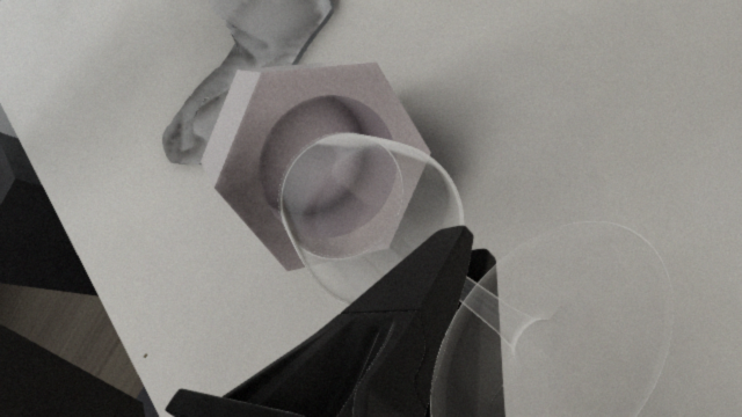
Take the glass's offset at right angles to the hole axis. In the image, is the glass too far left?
No
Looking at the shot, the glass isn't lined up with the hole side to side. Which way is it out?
Right
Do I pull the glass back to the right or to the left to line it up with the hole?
left
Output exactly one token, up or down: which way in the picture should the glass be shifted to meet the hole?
up
